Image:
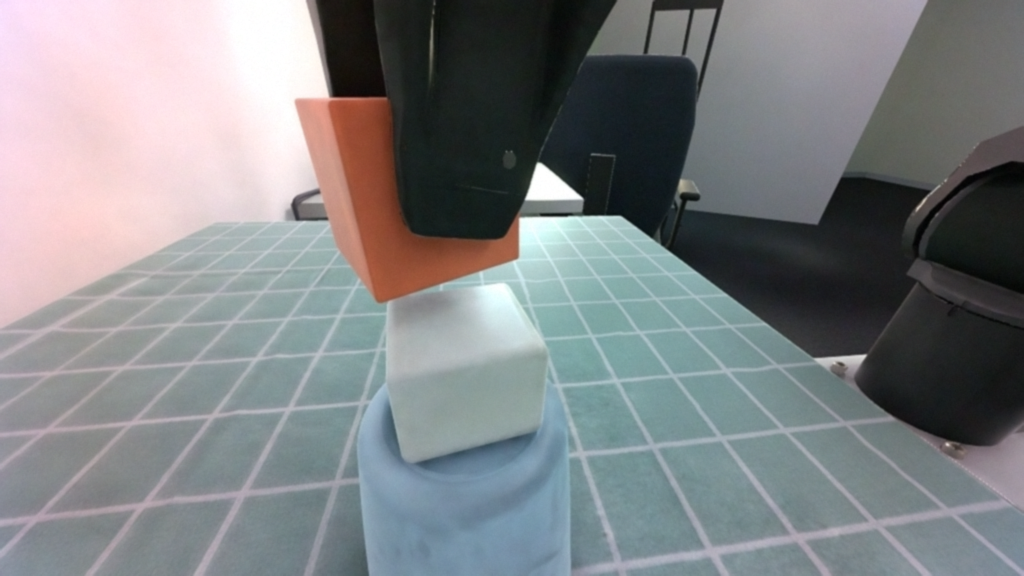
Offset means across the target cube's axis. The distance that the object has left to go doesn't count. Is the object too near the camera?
No

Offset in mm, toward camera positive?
-15.0 mm

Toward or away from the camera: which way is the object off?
Away from the camera

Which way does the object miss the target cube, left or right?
left

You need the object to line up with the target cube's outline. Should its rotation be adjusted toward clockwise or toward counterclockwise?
It should be adjusted toward clockwise.

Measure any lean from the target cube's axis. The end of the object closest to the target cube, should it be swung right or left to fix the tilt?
It should be swung left.

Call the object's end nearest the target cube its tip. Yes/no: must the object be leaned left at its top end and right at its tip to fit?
no
